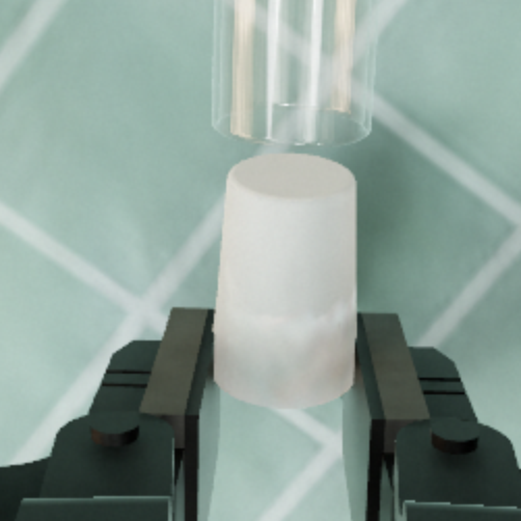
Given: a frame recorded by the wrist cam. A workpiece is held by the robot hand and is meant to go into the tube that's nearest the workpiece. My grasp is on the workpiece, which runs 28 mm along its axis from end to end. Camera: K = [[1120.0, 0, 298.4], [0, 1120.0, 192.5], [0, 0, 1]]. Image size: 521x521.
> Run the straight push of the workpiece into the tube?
Not yet. Tilt the workpiece's rear end 5 degrees nearer to the camera, pivoting on its leading end. Shift the workpiece 0.0031 m further from the camera. Then push it straight in.

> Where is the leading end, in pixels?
(291, 174)

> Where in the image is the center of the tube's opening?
(291, 126)

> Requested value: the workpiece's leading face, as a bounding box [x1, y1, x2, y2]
[226, 150, 356, 200]

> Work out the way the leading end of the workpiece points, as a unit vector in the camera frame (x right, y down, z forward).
[0.04, -0.92, -0.39]

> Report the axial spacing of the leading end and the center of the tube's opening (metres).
0.0052

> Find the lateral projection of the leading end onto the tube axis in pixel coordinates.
(289, 166)

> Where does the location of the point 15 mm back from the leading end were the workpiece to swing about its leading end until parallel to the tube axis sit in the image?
(286, 286)

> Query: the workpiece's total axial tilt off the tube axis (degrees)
5
